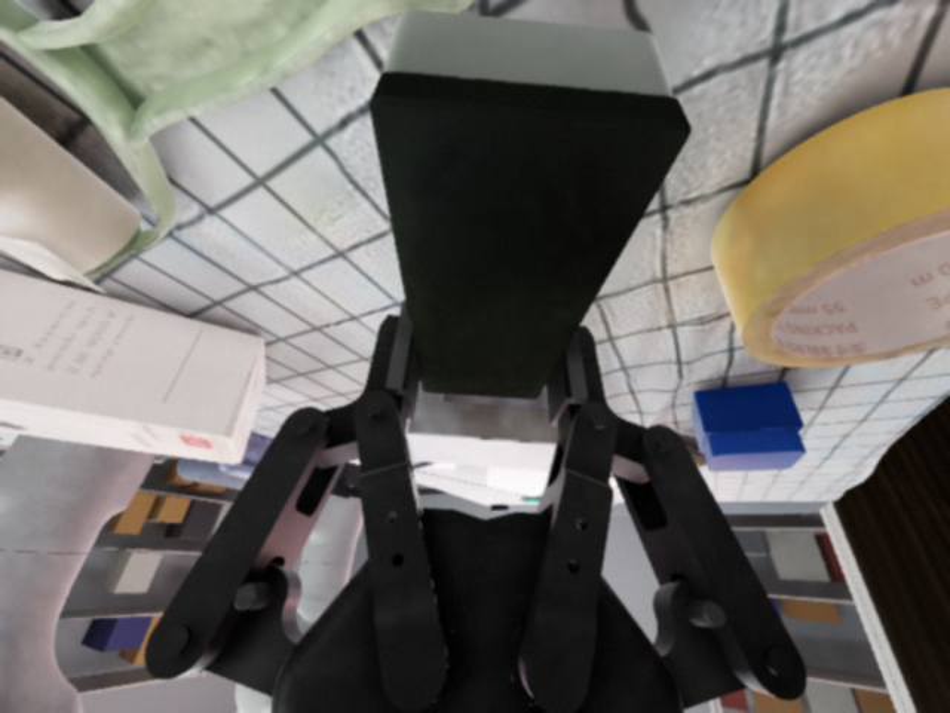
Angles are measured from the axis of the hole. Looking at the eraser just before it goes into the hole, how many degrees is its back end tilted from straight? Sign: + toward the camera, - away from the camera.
+1.8°
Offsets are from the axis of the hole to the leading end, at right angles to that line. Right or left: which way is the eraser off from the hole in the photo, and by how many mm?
Left, 8.8 mm
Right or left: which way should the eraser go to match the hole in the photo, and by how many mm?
Right, 8.8 mm
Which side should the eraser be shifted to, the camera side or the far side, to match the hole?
The far side, 5.5 mm.
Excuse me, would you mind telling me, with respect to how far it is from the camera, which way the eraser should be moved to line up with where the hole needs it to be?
Farther from the camera
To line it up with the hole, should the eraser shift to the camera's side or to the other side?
the other side
